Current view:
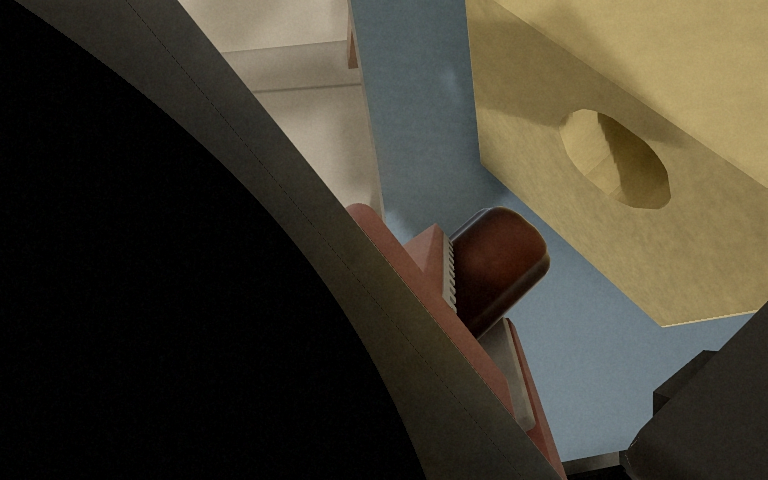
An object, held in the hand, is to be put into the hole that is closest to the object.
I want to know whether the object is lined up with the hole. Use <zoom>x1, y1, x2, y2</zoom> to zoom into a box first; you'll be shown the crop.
<zoom>398, 30, 768, 400</zoom>
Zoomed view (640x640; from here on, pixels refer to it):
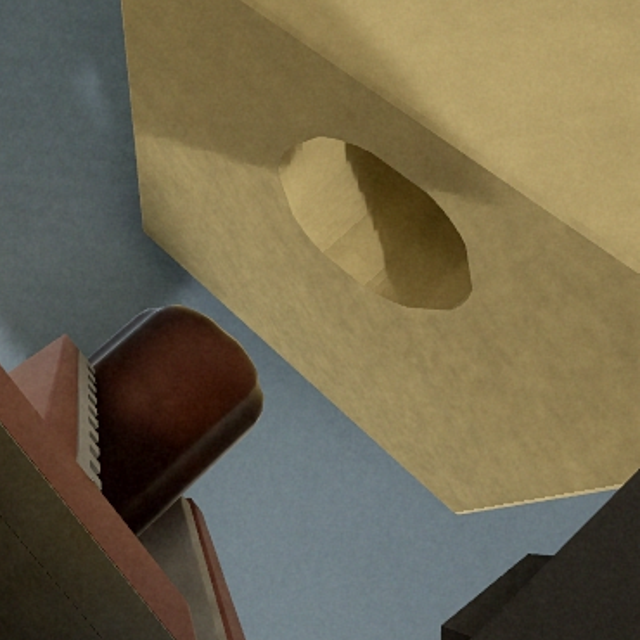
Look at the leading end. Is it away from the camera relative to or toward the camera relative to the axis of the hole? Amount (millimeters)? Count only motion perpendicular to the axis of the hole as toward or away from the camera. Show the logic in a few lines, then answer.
Leading end at x=215, y=351, hole at x=366, y=227
Gap along the axis ≈ 22.6 mm
Pushed straight in, it lands at x=316, y=261
Its miss has a component of 58.8 px away from the camera
Scale that way ≈ 2.95 px/mm
Offset = 58.8 / 2.95 = 19.9 mm
So: Away, 19.9 mm
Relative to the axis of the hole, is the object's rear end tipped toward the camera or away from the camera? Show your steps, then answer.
If it were straight, the object would be seen about 77° from end-on
It's seen about 66° from end-on
Its rear end leans 77 - 66 = 11° toward the camera, so its leading end points away from the camera
So: Toward
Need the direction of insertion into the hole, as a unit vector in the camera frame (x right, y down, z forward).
[0.75, -0.67, -0.02]
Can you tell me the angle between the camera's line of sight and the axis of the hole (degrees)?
64°
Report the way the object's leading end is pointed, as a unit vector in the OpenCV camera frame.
[0.76, -0.63, 0.17]
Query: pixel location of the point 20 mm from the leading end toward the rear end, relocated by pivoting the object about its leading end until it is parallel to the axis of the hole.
x=126, y=429
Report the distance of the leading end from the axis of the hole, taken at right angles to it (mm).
19.9 mm
